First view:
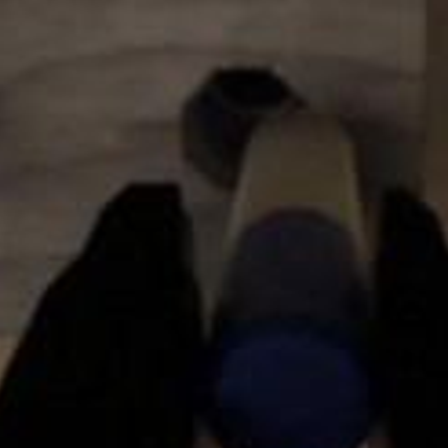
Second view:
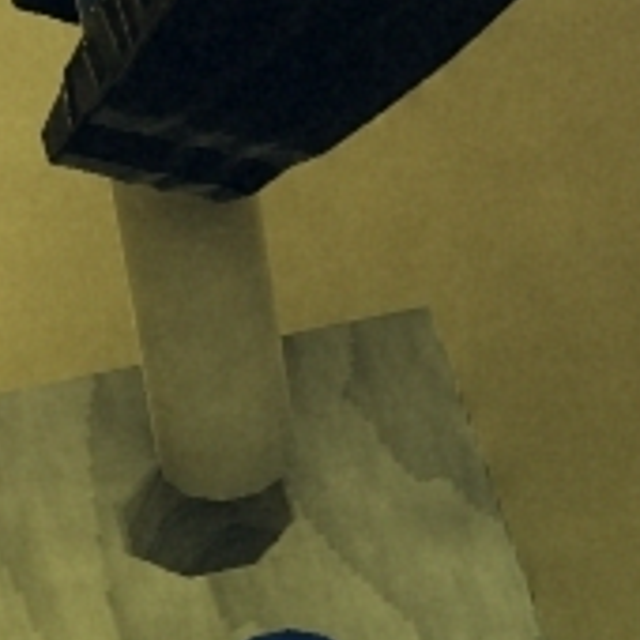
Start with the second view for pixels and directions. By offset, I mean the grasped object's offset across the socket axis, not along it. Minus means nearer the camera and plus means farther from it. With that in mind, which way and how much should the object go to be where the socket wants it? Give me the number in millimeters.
-4.6 mm
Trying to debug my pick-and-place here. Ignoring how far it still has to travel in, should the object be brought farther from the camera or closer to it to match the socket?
Closer
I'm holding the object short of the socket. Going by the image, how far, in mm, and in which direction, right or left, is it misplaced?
1.9 mm, right
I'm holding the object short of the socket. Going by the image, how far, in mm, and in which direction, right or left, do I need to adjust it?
1.9 mm, left
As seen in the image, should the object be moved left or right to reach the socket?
Left
